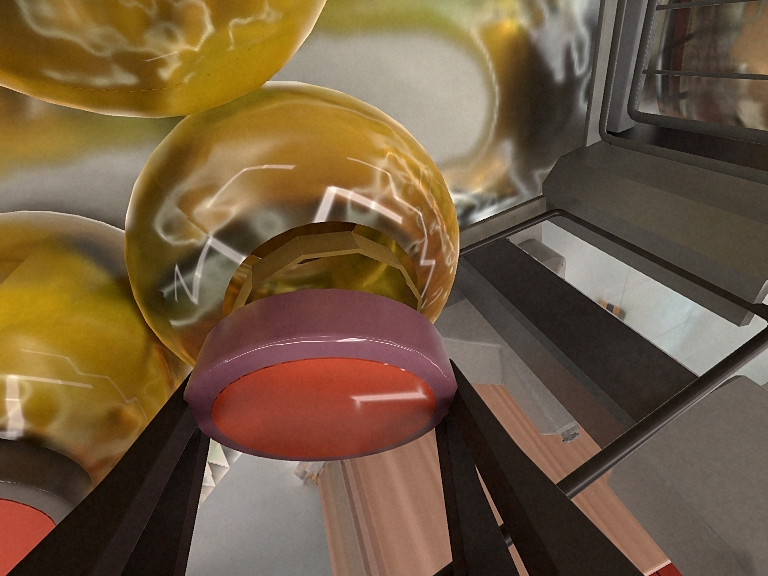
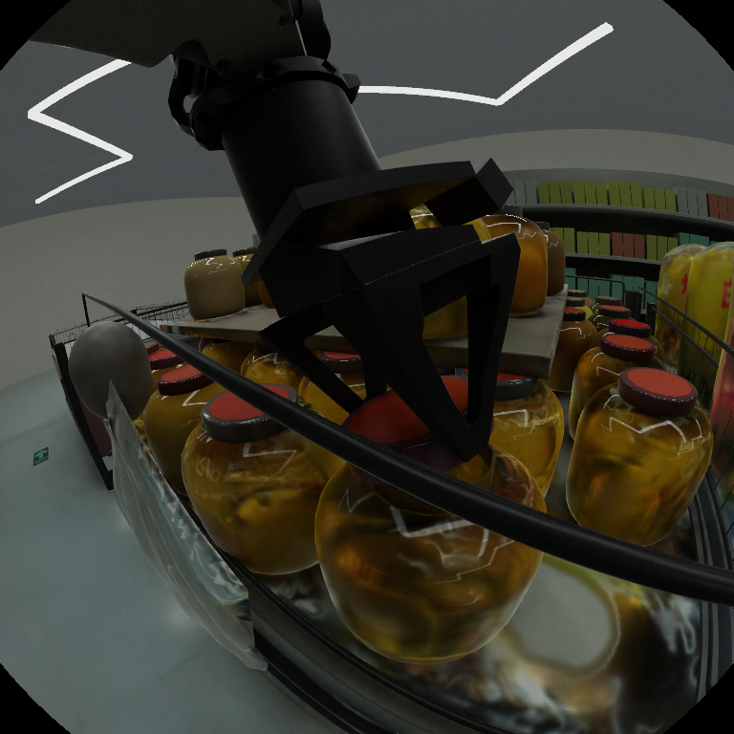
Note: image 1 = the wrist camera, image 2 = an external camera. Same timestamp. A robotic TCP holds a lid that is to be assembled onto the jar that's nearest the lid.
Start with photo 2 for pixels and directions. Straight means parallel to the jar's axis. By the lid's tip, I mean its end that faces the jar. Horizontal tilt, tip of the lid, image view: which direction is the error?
Right
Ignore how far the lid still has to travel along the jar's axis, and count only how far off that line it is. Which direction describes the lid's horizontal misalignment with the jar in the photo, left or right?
Left
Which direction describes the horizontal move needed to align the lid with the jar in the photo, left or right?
Right
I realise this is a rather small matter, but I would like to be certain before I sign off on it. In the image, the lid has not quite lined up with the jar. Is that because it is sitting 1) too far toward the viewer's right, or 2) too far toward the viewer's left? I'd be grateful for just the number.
2
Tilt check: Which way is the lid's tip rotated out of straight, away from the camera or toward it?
The tip is rotated 2° toward the camera.
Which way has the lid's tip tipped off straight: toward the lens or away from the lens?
Toward the lens, by 2°.
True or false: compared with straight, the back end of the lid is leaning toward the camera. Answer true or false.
false
